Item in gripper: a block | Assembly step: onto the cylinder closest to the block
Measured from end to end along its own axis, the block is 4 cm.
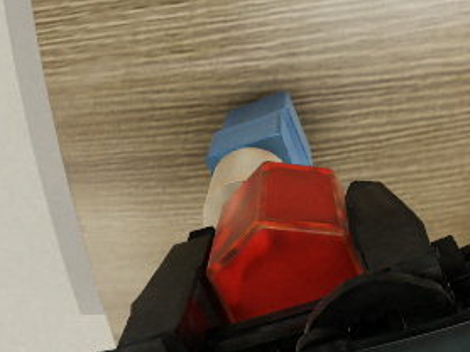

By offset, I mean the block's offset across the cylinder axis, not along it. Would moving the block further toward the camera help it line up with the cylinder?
No
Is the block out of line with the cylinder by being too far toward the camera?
Yes
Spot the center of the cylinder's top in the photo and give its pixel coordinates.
(247, 221)
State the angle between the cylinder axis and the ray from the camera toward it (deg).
28
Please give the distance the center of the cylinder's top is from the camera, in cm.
18.7 cm
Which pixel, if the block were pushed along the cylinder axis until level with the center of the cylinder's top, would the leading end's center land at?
(287, 213)
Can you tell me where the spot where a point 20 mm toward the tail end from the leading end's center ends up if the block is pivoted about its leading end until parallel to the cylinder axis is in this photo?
(288, 246)
